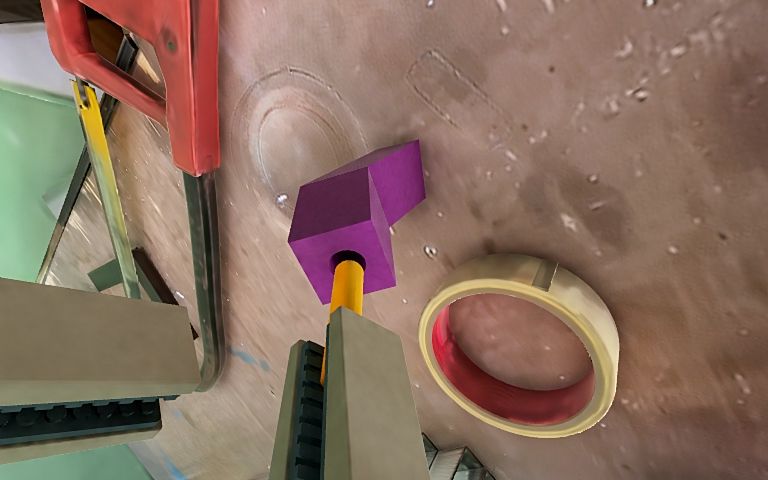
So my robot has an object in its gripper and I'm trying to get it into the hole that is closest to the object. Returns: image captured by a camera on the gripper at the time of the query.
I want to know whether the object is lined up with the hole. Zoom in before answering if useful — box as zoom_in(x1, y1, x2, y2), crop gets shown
zoom_in(290, 200, 430, 340)
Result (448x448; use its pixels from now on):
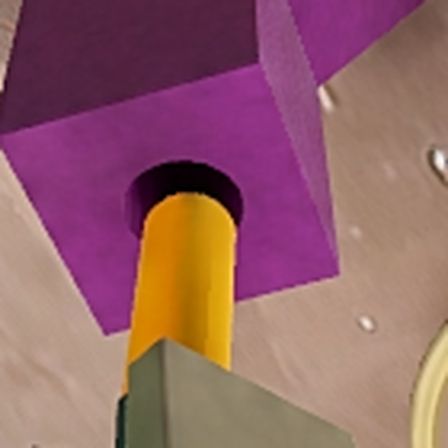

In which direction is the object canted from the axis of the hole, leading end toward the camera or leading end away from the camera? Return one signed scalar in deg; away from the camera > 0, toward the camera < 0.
+1

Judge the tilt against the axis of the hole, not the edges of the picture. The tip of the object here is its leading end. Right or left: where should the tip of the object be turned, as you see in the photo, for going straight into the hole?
left

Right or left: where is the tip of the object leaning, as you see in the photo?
right

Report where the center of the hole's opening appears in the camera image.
(183, 208)

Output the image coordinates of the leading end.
(191, 214)

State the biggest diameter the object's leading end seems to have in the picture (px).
78 px

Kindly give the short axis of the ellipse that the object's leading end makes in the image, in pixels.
60 px

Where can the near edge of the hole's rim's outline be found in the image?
(184, 160)

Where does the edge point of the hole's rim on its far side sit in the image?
(182, 254)

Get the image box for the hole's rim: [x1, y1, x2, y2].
[122, 160, 244, 254]

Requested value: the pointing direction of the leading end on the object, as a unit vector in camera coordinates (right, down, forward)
[-0.02, -0.58, 0.81]

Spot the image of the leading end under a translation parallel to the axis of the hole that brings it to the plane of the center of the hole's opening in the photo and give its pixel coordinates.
(191, 184)

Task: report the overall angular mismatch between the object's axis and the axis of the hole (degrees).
3 degrees
